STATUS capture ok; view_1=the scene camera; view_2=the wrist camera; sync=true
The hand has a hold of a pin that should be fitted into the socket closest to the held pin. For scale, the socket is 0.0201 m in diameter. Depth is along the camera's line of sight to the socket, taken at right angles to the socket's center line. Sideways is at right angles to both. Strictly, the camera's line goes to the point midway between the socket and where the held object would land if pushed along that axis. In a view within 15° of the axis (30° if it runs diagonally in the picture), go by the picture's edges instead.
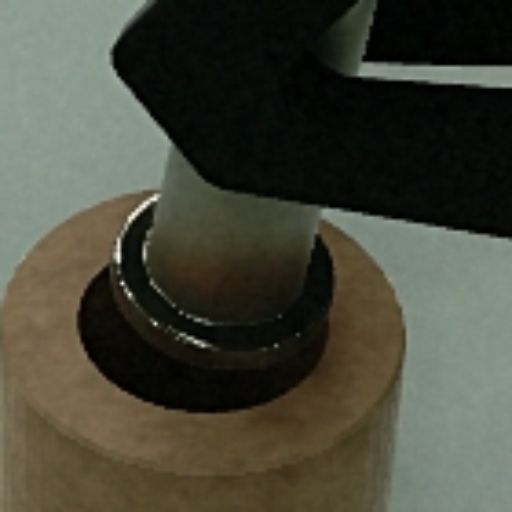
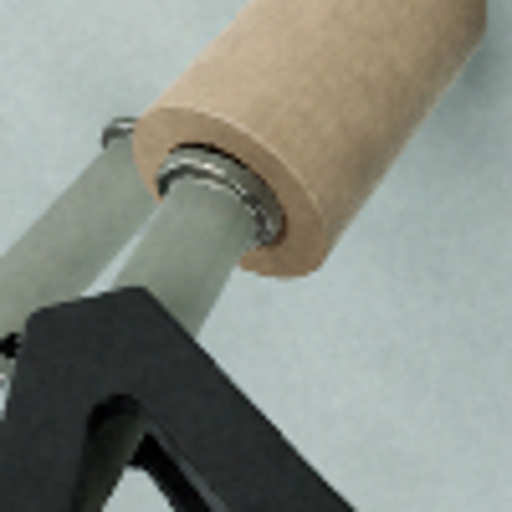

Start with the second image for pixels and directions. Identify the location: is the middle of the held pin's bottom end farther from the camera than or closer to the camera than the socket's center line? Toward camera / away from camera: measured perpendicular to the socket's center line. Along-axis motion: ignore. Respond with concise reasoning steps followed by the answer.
The second image: leading end at [222, 192], socket at [226, 197]
The first image: leading end at [220, 287], socket at [203, 323]
Let g be the gap along the axis, d the offset away from the second image's camera, and s the offset to the right in the second image
s ≈ -0.8 mm
In the second image it looks -0.2 mm out along the axis: 0.86 g + 0.5 d = -0.2
In the first image it looks 3.0 mm out along the axis: 0.71 g - 0.56 d - 0.43 s = 3.0
Solving: g = 1.5 mm, d = -2.9 mm
Final answer: closer
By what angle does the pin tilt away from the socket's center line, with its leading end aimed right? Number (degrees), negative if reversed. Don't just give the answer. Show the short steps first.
Leading end at [222, 192]
10 mm back along its center line: [189, 249]
If it were straight, that would be at [180, 243]
The difference has a component of 11.1 px right
At about 7.63 px/mm, that's 11.1 / 7.63 = 1.5 mm
Its rear end leans asin(1.5 / 10) = 9° that way, so its leading end points left
Final answer: -9
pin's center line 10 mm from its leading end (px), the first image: [239, 207]
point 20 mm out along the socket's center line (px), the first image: [213, 140]
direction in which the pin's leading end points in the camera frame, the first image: [-0.23, 0.62, 0.75]
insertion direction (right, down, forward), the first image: [-0.11, 0.70, 0.70]
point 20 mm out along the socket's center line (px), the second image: [140, 300]
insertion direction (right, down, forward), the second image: [0.52, -0.67, 0.53]
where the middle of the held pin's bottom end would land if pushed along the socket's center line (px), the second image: [228, 185]
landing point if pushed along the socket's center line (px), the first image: [219, 300]
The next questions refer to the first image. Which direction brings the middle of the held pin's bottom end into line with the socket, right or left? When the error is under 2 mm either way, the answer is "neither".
neither
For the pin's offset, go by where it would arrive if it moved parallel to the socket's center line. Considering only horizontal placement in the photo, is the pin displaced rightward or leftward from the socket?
It's displaced rightward.
